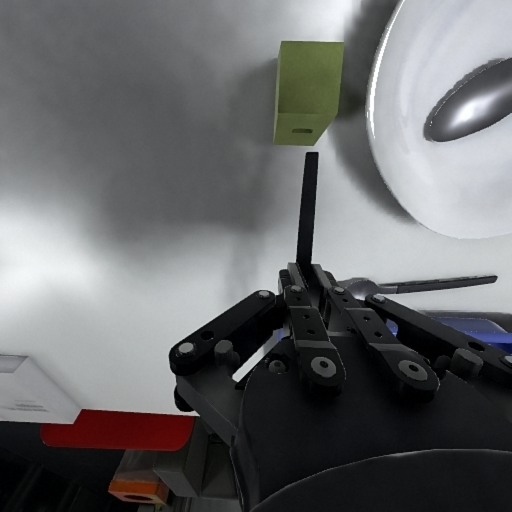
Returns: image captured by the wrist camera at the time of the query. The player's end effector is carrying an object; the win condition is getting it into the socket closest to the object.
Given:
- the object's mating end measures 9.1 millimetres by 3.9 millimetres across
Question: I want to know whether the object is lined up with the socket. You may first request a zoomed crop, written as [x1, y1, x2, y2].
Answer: [260, 100, 360, 200]
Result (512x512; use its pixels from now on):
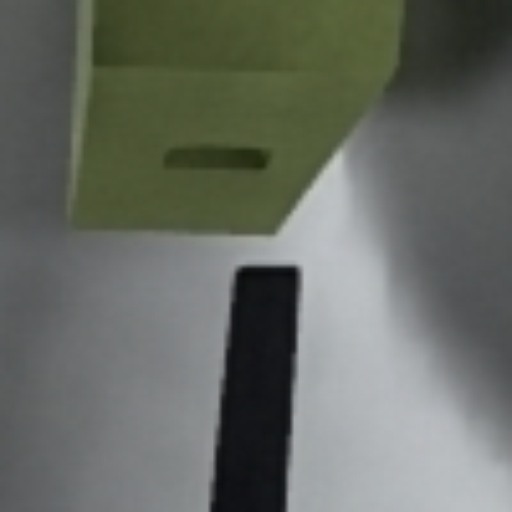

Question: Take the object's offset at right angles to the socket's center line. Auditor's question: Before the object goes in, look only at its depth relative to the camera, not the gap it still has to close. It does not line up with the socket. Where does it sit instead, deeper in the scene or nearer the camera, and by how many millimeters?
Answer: Deeper in the scene, 3.5 mm

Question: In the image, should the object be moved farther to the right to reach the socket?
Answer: No

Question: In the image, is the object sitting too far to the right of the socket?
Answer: Yes

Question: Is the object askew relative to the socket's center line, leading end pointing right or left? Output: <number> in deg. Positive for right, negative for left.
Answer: 0

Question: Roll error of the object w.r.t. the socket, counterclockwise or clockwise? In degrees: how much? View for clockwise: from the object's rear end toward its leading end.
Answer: Can't tell exactly from this view: somewhere between 18° clockwise and 16° counterclockwise. I'd look again from closer, or from another side.

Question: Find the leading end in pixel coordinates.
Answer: (268, 265)

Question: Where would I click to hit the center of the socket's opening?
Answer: (218, 157)

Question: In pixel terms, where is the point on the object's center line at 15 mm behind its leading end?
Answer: (257, 387)

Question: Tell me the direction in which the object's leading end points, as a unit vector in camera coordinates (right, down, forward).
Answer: [0.04, -0.98, -0.19]

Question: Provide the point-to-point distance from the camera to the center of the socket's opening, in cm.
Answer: 16.9 cm

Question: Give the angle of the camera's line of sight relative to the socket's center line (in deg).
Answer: 71

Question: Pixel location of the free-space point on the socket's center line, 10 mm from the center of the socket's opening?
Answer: (212, 243)

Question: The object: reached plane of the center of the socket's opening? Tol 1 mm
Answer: No

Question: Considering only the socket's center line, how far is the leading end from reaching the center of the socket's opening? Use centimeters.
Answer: 1.18 cm

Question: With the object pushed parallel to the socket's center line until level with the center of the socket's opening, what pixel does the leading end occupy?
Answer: (276, 166)
